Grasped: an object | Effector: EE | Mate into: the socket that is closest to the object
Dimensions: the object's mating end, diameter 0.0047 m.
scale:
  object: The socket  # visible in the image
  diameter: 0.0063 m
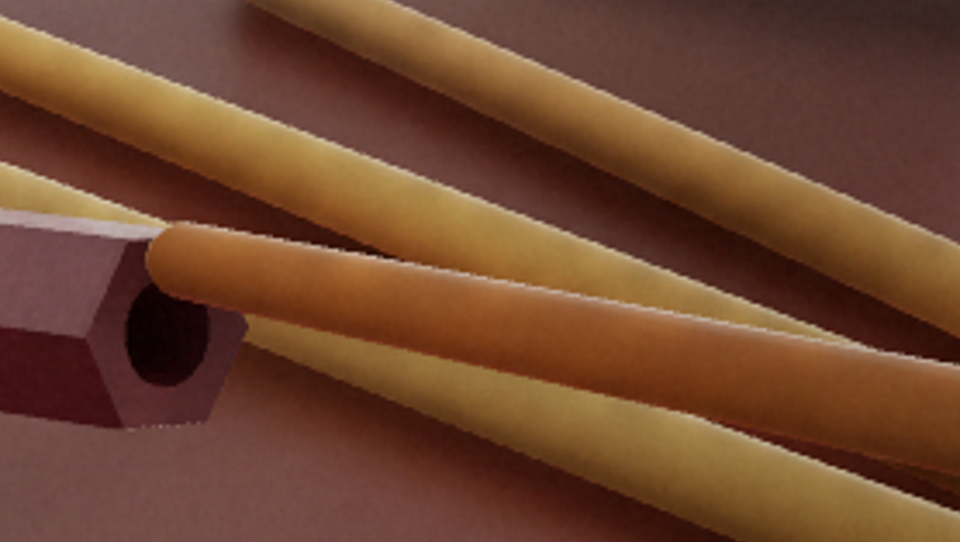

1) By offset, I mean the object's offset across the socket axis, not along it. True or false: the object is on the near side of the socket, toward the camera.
True
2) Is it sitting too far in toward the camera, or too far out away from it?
Too far in toward the camera
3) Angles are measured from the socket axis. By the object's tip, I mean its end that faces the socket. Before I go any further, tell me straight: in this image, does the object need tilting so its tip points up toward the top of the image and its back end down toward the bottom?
No
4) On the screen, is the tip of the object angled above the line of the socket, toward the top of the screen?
Yes
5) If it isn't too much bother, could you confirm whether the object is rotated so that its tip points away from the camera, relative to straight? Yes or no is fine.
Yes
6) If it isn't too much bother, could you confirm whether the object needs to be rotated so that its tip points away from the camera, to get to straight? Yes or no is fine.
No
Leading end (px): (166,256)
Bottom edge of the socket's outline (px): (160,388)
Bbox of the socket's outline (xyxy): [125, 276, 209, 388]
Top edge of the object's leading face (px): (172,219)
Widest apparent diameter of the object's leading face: 75 px
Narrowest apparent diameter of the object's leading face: 58 px
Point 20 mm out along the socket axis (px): (409,364)
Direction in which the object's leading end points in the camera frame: [-0.56, -0.11, 0.82]
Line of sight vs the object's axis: 39°
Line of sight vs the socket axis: 42°
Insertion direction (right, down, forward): [-0.61, -0.07, 0.79]
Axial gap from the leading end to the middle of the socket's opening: 2 mm
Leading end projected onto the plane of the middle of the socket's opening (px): (141,253)
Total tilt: 4°
